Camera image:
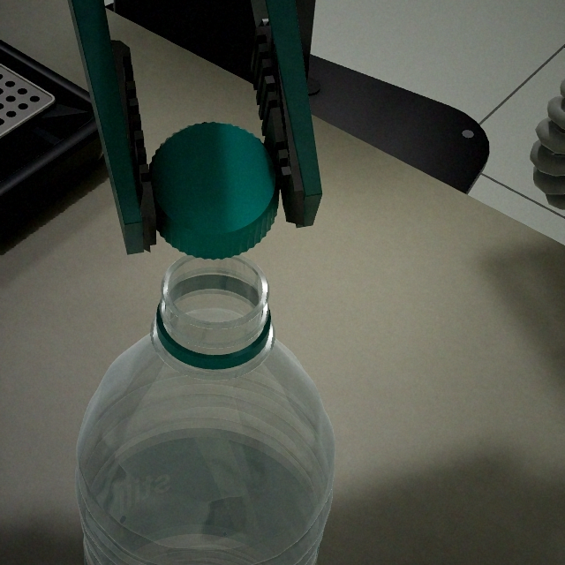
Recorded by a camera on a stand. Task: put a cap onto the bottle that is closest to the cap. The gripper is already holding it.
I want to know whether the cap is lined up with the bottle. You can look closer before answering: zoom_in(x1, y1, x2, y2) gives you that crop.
zoom_in(50, 40, 350, 340)
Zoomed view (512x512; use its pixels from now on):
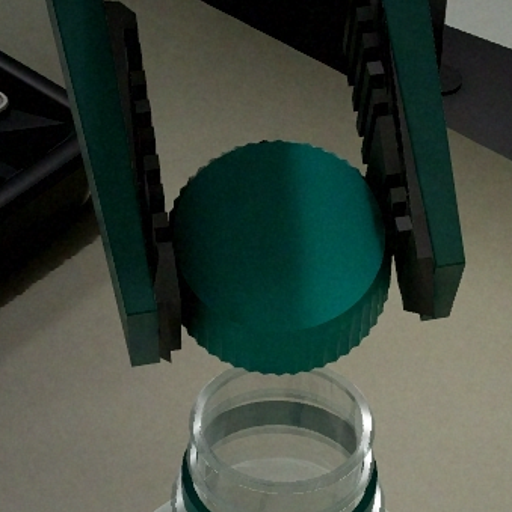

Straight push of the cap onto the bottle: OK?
No. Swing the cap's top 21° further from the camera, pivoting on its bottom. Move the cap 1.8 mm to the right and 2.4 mm nearer to the camera. Then push it straight on.
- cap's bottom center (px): (278, 272)
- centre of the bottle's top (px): (282, 420)
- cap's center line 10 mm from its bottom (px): (279, 241)
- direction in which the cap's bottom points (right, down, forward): [-0.06, 0.38, 0.92]

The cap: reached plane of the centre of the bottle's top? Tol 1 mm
no
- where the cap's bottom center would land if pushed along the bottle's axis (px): (271, 407)
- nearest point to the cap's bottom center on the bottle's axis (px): (290, 285)
